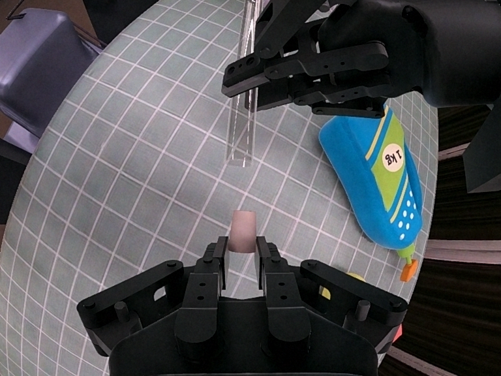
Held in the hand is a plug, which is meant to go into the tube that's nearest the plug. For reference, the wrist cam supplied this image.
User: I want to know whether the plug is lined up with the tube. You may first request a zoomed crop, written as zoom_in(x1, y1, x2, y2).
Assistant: zoom_in(160, 110, 320, 270)
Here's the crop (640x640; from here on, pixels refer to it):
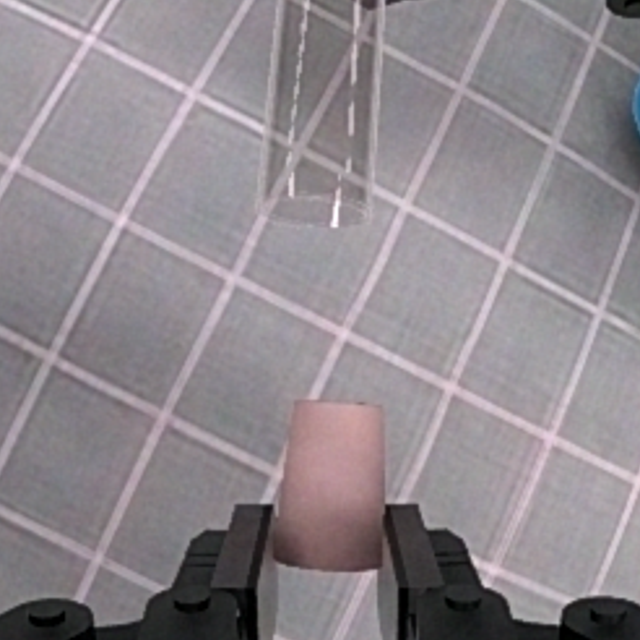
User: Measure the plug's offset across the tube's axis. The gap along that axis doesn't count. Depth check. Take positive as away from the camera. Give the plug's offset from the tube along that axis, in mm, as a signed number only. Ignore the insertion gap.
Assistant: +11.4
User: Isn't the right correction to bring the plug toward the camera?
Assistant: Yes
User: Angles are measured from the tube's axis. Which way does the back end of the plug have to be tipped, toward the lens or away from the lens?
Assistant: Toward the lens
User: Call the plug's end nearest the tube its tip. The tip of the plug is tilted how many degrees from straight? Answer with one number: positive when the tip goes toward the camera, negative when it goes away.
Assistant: +2.3°
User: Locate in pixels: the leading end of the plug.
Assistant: (338, 402)
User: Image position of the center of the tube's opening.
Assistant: (313, 216)
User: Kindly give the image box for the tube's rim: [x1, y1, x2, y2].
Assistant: [262, 201, 365, 229]
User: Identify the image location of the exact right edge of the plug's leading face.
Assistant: (384, 405)
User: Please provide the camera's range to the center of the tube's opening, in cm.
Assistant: 14.4 cm
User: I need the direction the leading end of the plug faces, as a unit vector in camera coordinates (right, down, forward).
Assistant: [0.06, -0.99, 0.12]
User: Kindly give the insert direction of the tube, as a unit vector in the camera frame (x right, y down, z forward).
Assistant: [0.06, -0.99, 0.16]
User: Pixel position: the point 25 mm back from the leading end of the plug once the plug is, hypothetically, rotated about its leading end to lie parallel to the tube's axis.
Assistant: (329, 548)
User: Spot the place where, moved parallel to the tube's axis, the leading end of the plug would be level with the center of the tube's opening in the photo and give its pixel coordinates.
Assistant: (350, 235)
